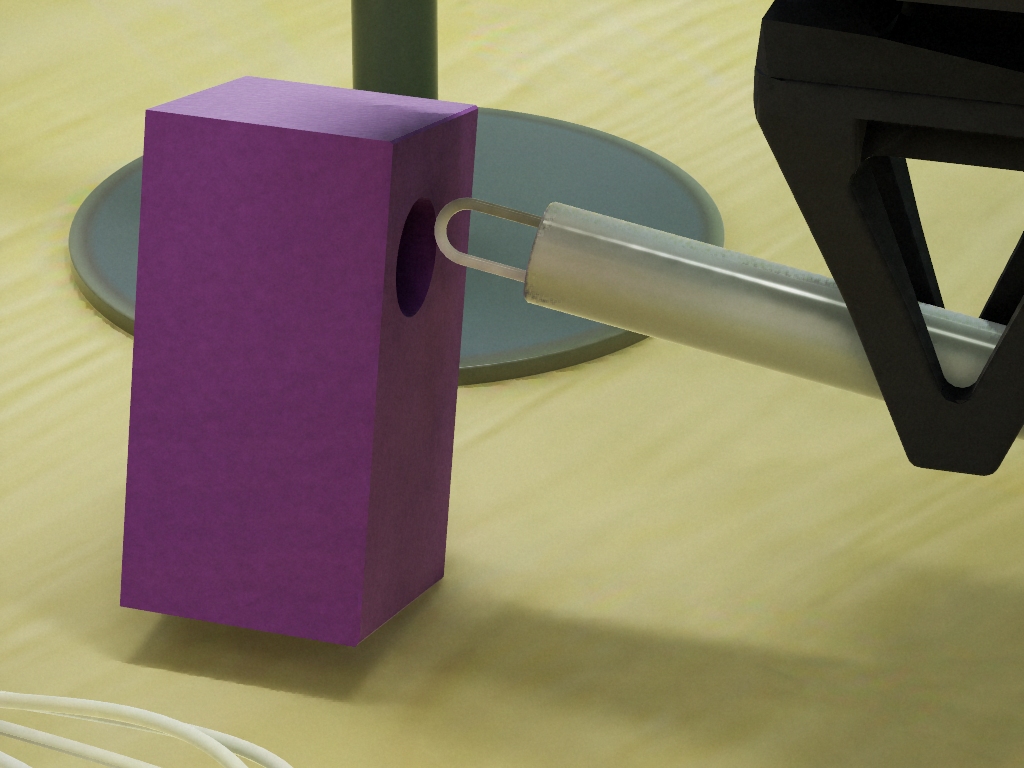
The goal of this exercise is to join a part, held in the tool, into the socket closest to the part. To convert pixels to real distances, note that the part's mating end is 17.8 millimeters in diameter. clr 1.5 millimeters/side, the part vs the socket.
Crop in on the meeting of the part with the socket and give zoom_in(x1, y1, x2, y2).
zoom_in(380, 0, 850, 470)
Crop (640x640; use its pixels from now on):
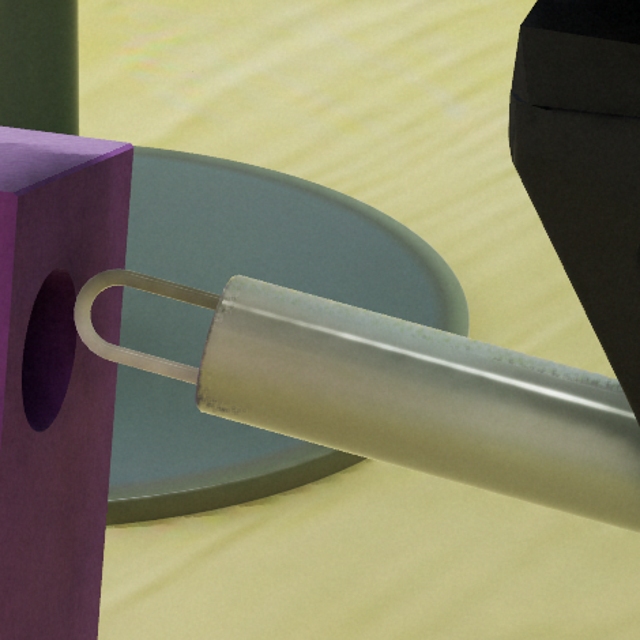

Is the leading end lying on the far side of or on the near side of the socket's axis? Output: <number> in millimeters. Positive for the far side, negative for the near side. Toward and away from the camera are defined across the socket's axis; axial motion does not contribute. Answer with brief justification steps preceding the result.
Leading end at (75, 303), socket at (49, 350)
Gap along the axis ≈ 1.6 mm
Pushed straight in, it lands at (63, 301)
Its miss has a component of 6.6 px to the far side
Scale that way ≈ 2.46 px/mm
Offset = 6.6 / 2.46 = 2.7 mm
So: 2.7

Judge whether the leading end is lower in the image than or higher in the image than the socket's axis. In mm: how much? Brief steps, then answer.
Leading end at (75, 303), socket at (49, 350)
Gap along the axis ≈ 1.6 mm
Pushed straight in, it lands at (63, 301)
Its miss has a component of 49.8 px toward the top of the picture
Scale that way ≈ 7.96 px/mm
Offset = 49.8 / 7.96 = 6.3 mm
So: Higher, 6.3 mm

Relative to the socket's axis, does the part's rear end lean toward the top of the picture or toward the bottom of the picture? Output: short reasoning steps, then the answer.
Leading end at (75, 303)
50 mm back along its center line: (457, 407)
If it were straight, that would be at (458, 355)
The difference has a component of 51.5 px toward the bottom of the picture
At about 8.09 px/mm, that's 51.5 / 8.09 = 6.4 mm
Its rear end leans asin(6.4 / 50) = 7° that way, so its leading end points toward the top of the picture
So: Down

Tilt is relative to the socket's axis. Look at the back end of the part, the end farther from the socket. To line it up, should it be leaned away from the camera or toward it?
Toward it

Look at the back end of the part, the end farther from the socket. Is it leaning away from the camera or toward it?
Away
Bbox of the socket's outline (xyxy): [21, 268, 77, 431]
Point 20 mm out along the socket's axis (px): (201, 371)
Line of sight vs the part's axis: 80 degrees
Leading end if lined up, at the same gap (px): (62, 351)
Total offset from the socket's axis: 6.8 mm
